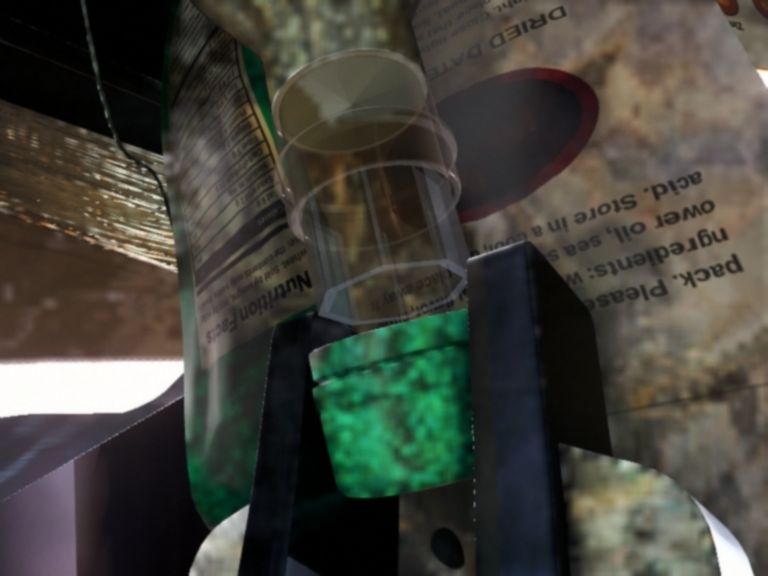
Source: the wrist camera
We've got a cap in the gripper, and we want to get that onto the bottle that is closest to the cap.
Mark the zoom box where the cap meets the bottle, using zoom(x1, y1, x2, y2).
zoom(260, 270, 550, 560)
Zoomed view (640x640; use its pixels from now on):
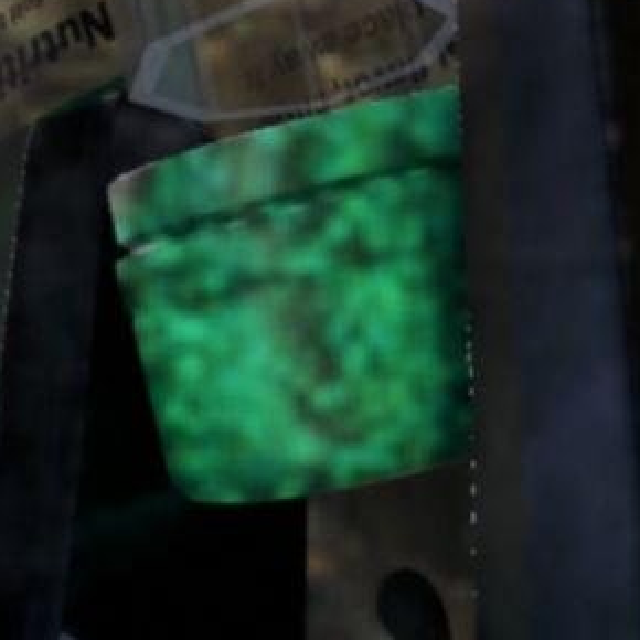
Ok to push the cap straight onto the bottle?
Not yet. Tilt the cap's rear end 12.4° toward the viewer, pivoting on its leading end. Then guide it straight on.
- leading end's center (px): (321, 135)
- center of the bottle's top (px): (299, 56)
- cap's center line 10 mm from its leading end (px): (364, 308)
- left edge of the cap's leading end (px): (108, 188)
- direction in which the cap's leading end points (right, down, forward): [-0.24, -0.96, 0.15]
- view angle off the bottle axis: 69.6°
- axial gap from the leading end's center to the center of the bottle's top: 5.1 mm
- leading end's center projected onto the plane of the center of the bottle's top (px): (302, 55)
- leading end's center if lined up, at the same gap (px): (318, 136)
